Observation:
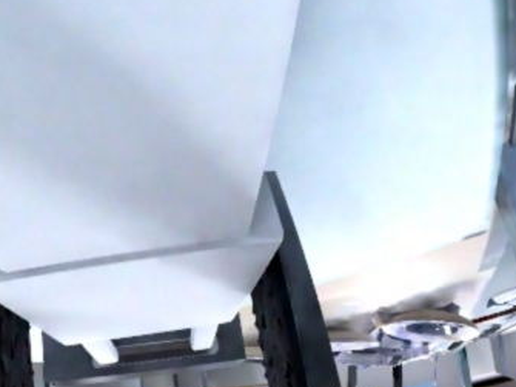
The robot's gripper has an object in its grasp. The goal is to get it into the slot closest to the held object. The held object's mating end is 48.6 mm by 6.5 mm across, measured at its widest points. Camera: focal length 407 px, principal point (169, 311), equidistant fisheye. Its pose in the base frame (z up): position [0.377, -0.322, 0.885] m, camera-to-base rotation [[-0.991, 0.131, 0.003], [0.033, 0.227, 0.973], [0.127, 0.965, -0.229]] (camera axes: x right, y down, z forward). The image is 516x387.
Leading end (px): (154, 349)
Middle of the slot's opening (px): (154, 351)
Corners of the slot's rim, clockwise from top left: (98, 349), (209, 336), (212, 353), (99, 366)
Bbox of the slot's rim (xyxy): [98, 336, 212, 366]
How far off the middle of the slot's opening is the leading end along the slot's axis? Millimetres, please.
Can't tell exactly from nearly end-on: about 0 to 12 mm. A side view would settle it.
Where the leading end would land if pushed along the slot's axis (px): (155, 352)
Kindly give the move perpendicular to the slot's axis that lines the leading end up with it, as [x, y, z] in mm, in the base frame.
[0.3, 0.0, -0.1]
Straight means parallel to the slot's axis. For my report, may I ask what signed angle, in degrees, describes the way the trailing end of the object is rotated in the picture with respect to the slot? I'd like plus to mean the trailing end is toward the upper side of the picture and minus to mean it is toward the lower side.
+5°
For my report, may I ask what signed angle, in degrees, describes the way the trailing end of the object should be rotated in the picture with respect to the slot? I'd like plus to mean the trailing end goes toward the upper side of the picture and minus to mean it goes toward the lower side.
-5°
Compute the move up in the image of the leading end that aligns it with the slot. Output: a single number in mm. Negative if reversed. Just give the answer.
0.1
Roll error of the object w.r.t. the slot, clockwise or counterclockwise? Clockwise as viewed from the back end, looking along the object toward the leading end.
Counterclockwise
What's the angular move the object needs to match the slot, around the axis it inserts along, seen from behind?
2 degrees clockwise
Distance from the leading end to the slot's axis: 0.3 mm
